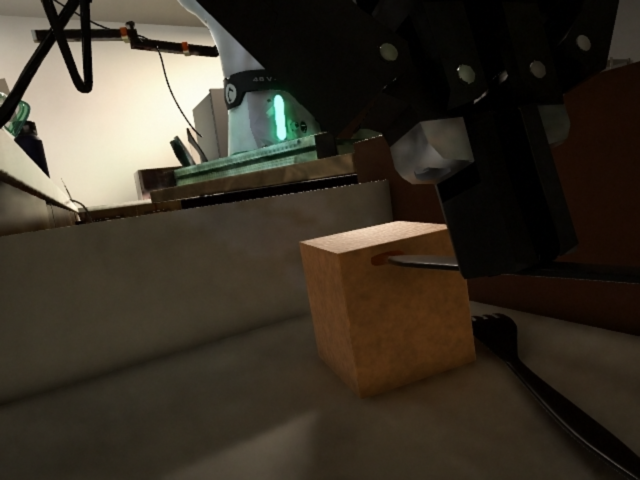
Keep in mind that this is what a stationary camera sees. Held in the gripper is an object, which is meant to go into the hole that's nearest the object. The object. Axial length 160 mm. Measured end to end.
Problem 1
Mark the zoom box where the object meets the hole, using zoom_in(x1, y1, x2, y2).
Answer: zoom_in(350, 240, 460, 350)
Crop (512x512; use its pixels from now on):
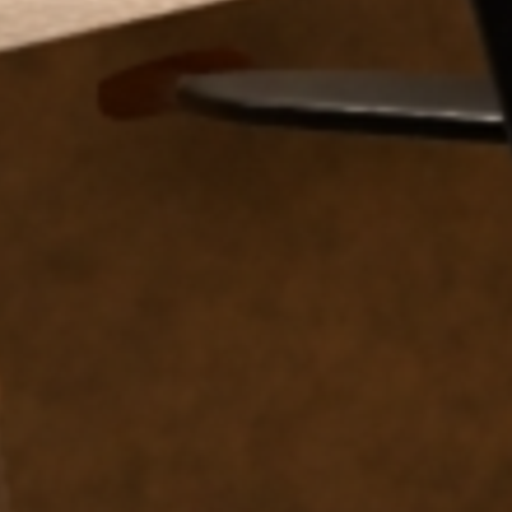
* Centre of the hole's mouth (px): (176, 83)
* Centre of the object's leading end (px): (200, 91)
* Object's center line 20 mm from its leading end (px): (330, 98)
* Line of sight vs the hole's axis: 29 degrees
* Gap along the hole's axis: 5.0 mm
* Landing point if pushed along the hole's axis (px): (172, 84)
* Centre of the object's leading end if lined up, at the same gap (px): (205, 90)
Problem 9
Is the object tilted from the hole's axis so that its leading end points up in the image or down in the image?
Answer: Down
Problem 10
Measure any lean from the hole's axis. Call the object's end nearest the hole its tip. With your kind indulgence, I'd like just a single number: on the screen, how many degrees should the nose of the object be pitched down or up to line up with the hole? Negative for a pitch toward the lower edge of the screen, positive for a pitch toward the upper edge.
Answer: +5°
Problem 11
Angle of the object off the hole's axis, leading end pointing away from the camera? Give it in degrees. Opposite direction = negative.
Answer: 1
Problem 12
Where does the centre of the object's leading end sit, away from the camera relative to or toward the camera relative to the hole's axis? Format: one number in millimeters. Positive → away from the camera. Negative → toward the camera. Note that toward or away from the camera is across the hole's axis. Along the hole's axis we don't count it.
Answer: -0.4
